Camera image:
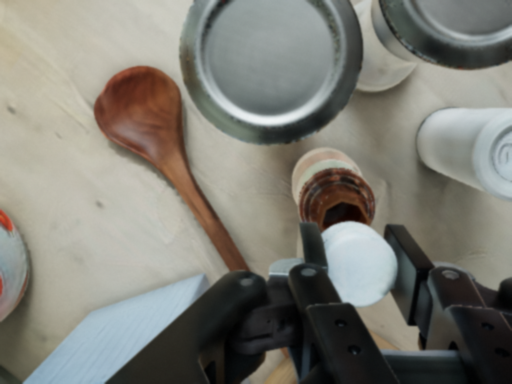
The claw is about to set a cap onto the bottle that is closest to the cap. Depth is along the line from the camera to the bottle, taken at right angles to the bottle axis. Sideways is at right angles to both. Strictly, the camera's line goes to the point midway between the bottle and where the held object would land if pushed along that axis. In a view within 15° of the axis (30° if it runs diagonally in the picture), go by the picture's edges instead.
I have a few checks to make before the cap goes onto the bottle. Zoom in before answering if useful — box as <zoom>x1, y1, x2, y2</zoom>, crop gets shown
<zoom>260, 160, 430, 330</zoom>
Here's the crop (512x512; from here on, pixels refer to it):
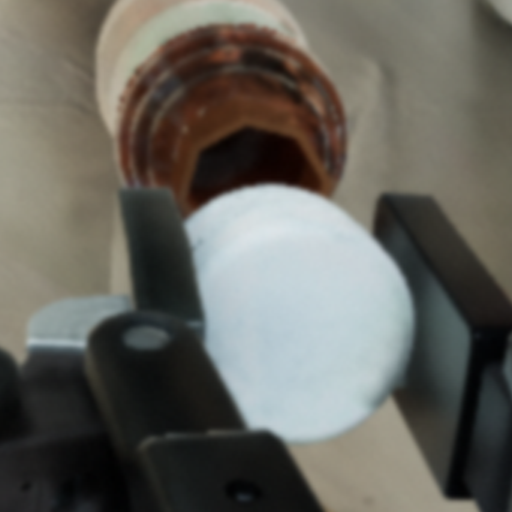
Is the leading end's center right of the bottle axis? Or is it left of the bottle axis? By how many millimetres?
4 mm left
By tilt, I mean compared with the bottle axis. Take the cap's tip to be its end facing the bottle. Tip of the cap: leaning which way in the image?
Left
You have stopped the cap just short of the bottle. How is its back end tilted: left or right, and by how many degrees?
Right, 5.2°
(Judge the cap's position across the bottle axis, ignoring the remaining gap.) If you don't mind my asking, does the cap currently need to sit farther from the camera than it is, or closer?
closer
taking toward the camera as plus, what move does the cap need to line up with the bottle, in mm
+3 mm
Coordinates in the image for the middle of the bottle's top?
x=253, y=190
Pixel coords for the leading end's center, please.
x=266, y=293
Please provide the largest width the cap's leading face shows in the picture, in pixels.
223
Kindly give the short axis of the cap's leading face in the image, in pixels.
214
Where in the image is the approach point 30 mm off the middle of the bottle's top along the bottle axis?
x=279, y=247
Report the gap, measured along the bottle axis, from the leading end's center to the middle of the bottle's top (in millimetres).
36
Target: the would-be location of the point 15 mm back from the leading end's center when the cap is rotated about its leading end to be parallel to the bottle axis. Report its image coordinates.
x=282, y=334
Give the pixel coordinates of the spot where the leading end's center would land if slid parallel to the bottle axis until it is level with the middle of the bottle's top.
x=237, y=218
